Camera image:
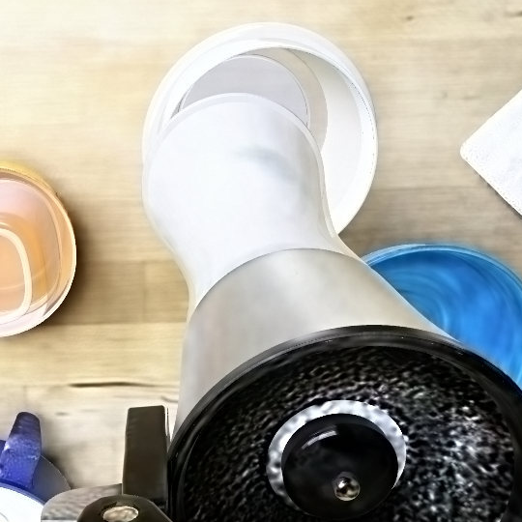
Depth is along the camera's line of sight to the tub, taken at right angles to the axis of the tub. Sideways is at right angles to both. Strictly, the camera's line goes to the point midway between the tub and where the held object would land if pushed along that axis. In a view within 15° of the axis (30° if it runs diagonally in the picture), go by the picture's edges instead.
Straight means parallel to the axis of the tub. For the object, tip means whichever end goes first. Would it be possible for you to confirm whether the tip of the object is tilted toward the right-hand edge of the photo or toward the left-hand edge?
It is tilted toward the right-hand edge.
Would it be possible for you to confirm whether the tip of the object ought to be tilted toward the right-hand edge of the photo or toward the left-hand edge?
It ought to be tilted toward the left-hand edge.
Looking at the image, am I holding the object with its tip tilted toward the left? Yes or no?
No
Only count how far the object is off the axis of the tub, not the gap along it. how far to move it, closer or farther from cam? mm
farther, 12.4 mm
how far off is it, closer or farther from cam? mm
closer, 12.4 mm
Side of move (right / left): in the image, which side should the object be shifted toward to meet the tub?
Right
